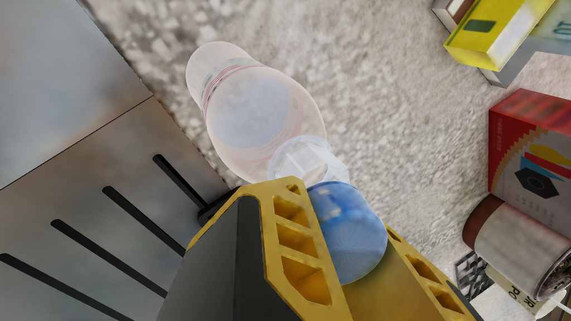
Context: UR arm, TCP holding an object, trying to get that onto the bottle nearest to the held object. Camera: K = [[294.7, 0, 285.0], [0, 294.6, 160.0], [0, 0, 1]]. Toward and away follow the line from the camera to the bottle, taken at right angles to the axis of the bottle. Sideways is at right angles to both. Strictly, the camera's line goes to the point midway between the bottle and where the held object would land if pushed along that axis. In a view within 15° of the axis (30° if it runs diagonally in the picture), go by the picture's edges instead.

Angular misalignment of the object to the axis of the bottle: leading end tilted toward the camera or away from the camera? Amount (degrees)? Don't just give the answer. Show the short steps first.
If it were straight, the object would be seen about 50° from end-on
It's seen about 40° from end-on
Its tail end leans 50 - 40 = 10° toward the camera, so its leading end points away from the camera
Answer: away, 10°
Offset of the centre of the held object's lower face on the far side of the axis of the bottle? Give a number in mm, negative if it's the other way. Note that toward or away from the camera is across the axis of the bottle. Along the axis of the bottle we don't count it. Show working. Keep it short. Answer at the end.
Leading end at x=325, y=217, bottle at x=321, y=190
Gap along the axis ≈ 7.6 mm
Pushed straight on, it lands at x=316, y=206
Its miss has a component of 7.8 px away from the camera
Scale that way ≈ 1.79 px/mm
Offset = 7.8 / 1.79 = 4.4 mm
Answer: +4.4
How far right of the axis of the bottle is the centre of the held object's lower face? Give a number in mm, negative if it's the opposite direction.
-5.6
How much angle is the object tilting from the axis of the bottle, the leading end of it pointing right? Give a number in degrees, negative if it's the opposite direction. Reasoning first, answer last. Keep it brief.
Leading end at x=325, y=217
10 mm back along its center line: x=334, y=234
If it were straight, that would be at x=339, y=235
The difference has a component of 3.2 px left
At about 2.88 px/mm, that's 3.2 / 2.88 = 1.1 mm
Its tail end leans asin(1.1 / 10) = 6° that way, so its leading end points right
Answer: +6
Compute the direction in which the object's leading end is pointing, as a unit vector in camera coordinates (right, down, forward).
[-0.19, -0.41, 0.89]
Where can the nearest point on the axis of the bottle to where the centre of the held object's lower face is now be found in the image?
x=331, y=202
